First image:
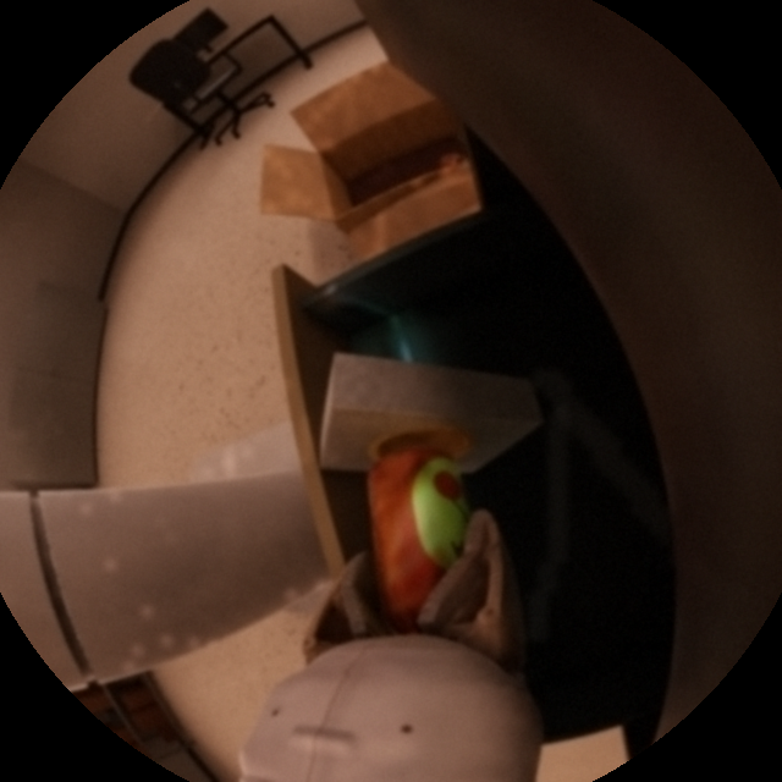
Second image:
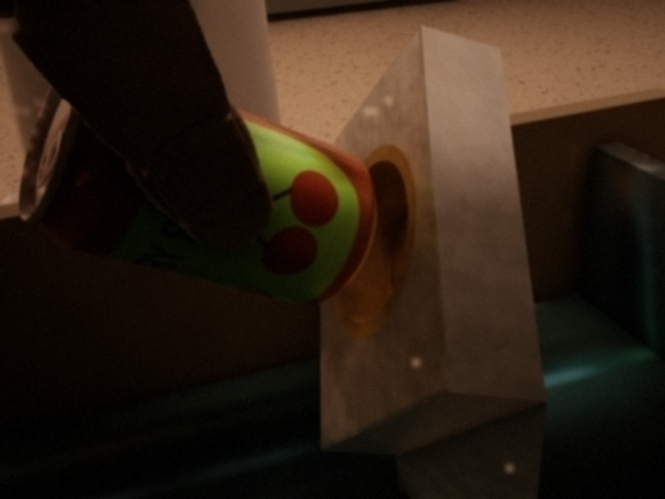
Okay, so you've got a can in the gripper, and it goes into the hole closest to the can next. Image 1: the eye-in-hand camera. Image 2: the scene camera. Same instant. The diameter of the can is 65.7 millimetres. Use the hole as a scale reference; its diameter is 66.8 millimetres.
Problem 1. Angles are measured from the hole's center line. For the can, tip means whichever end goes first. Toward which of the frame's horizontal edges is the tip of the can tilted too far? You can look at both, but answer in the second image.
Toward the bottom edge
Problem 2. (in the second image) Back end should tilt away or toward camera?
away
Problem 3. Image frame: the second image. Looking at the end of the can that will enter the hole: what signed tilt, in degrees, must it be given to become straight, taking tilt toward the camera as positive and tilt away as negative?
12°
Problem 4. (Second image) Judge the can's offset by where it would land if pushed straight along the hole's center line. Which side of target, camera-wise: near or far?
Far.
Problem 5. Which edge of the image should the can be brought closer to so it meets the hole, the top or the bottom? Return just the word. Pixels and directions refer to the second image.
bottom
